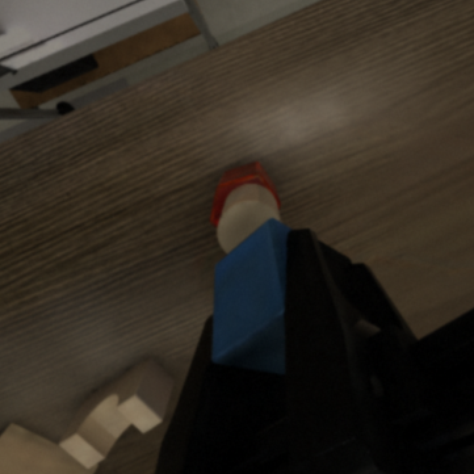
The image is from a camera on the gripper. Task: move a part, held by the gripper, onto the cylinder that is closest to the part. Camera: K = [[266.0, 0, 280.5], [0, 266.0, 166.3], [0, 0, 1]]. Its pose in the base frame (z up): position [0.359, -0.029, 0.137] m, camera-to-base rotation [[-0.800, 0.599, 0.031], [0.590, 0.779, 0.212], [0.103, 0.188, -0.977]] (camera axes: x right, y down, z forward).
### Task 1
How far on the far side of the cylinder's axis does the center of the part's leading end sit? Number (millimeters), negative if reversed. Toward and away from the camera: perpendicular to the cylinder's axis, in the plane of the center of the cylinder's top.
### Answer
-1
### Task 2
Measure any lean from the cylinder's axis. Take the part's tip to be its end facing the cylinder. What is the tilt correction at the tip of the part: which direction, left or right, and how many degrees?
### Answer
Right, 3.7°
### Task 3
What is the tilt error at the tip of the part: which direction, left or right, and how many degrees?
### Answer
Left, 3.7°
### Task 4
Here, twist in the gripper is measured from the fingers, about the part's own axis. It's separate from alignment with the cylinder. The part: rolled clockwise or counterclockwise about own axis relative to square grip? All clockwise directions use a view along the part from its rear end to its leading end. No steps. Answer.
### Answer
Clockwise
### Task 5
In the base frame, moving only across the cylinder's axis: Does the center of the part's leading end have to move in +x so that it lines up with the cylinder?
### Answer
Yes
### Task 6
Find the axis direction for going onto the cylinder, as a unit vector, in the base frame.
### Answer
[0.00, 0.00, -1.00]
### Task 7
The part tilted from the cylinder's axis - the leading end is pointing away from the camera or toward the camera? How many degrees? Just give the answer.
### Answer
Toward, 24.1°
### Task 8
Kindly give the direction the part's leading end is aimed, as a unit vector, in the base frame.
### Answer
[-0.18, -0.37, -0.91]
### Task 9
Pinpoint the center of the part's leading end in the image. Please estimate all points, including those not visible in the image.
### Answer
[271, 255]
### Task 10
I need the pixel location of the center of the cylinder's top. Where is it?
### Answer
[250, 232]
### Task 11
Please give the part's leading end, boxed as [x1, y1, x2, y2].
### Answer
[213, 214, 326, 287]
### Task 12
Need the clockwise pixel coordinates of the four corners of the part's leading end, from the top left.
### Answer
[213, 264], [271, 214], [326, 247], [271, 287]
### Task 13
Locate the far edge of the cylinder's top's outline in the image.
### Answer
[252, 262]
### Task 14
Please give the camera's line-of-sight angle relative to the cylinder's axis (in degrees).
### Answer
24.6°
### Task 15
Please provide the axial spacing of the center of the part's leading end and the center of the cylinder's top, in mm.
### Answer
22 mm
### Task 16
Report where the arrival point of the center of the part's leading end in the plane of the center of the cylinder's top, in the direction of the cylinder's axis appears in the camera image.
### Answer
[267, 229]
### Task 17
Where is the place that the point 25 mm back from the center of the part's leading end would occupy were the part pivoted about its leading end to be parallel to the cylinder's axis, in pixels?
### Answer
[277, 304]
